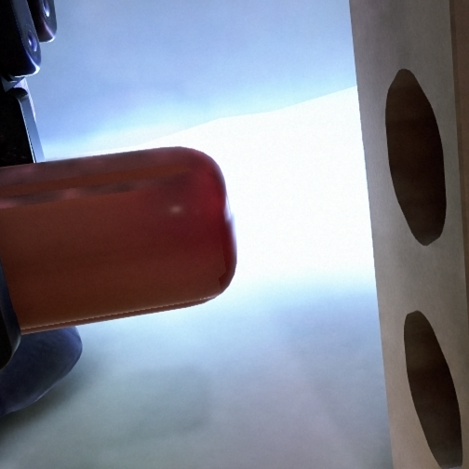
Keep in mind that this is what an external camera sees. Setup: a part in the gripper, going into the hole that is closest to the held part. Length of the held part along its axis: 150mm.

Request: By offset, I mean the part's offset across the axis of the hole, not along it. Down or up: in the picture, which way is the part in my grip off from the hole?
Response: down
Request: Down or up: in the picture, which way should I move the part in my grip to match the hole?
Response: up
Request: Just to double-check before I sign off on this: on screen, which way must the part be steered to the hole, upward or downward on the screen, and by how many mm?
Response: Upward, 5.8 mm
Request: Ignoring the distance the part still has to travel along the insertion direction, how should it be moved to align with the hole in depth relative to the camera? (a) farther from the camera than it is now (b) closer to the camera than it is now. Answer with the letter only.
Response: b
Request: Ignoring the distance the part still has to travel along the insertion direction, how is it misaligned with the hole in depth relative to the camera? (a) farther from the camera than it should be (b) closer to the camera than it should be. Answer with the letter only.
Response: a
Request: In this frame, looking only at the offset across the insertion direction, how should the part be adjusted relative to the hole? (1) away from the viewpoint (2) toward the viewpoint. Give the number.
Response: 2
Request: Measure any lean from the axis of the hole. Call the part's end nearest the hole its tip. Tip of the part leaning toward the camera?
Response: Yes
